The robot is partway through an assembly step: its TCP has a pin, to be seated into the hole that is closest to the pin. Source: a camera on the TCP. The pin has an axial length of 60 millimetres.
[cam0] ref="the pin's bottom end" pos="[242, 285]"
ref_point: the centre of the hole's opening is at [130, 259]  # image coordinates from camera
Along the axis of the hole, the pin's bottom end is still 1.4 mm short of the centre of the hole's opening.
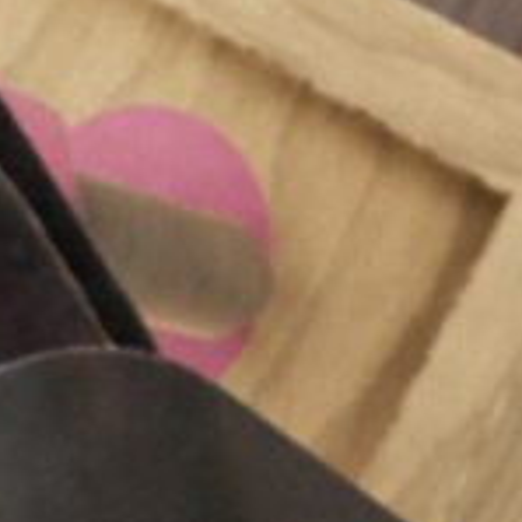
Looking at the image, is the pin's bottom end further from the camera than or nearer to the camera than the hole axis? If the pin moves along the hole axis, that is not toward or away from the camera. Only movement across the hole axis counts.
nearer

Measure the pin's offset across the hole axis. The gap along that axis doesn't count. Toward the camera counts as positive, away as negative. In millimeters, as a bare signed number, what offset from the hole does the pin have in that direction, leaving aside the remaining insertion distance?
9.8

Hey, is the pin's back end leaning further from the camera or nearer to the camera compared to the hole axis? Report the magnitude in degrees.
further, 4°
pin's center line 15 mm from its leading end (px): [125, 252]
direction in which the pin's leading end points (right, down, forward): [0.51, 0.31, 0.80]
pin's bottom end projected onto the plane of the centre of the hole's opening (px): [251, 288]
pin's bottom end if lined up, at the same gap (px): [120, 256]
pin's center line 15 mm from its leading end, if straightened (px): [139, 252]
